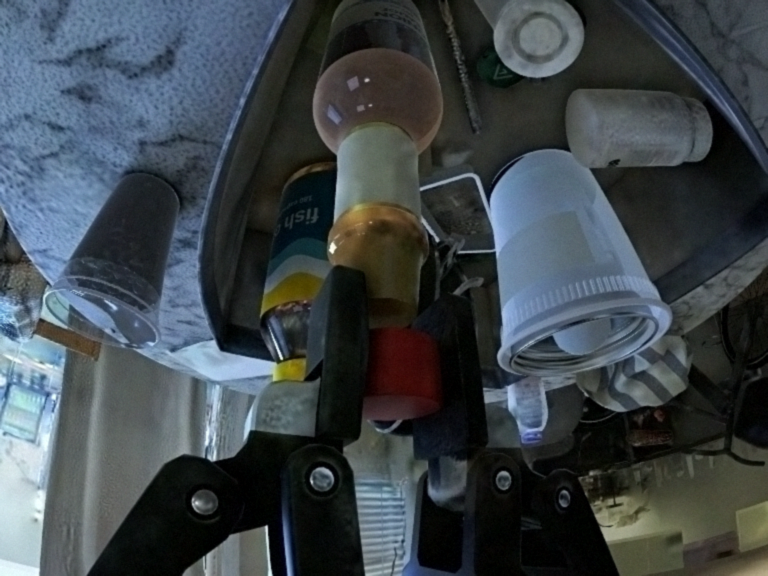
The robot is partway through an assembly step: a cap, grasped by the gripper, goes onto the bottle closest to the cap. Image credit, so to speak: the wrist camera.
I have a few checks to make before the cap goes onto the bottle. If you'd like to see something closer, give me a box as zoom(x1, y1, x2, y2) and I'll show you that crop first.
zoom(290, 270, 450, 430)
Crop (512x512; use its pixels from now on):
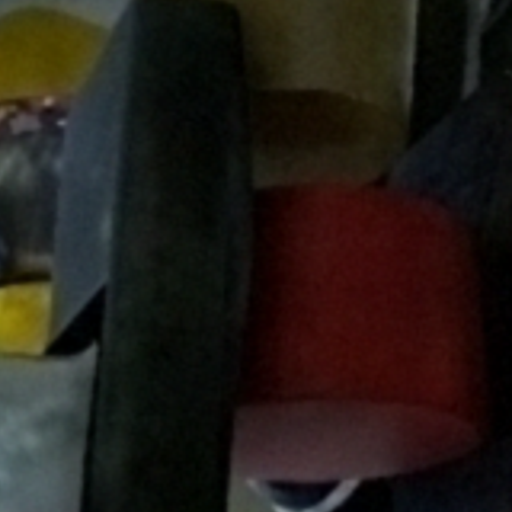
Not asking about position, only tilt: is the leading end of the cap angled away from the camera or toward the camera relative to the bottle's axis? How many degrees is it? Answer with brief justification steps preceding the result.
If it were straight, the cap would be seen about 68° from end-on
It's seen about 67° from end-on
Its back end leans 68 - 67 = 1° toward the camera, so its leading end points away from the camera
Answer: Away, 1 deg
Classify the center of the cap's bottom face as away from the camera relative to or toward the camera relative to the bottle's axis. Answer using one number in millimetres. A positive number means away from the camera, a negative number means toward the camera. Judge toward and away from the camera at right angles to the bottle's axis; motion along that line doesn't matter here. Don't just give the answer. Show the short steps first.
Leading end at (311, 252), bottle at (285, 149)
Gap along the axis ≈ 7.1 mm
Pushed straight on, it lands at (309, 164)
Its miss has a component of 15.4 px away from the camera
Scale that way ≈ 5.97 px/mm
Offset = 15.4 / 5.97 = 2.6 mm
Answer: 2.6
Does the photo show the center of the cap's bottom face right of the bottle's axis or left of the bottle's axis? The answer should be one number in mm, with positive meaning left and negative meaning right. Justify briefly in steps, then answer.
Leading end at (311, 252), bottle at (285, 149)
Gap along the axis ≈ 7.1 mm
Pushed straight on, it lands at (309, 164)
Its miss has a component of 23.9 px right
Scale that way ≈ 13.42 px/mm
Offset = 23.9 / 13.42 = 1.8 mm
Answer: -1.8
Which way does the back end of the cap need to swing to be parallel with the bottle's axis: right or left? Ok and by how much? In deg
0 deg
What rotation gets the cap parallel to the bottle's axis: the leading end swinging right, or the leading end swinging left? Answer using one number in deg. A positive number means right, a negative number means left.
0
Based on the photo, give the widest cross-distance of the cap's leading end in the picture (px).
318 px
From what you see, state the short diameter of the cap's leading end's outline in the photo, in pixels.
126 px
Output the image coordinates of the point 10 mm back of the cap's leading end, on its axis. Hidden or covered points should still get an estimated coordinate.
(313, 383)
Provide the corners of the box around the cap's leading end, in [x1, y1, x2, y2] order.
[152, 181, 470, 308]
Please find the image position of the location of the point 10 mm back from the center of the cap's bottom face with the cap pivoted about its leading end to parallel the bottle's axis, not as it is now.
(314, 383)
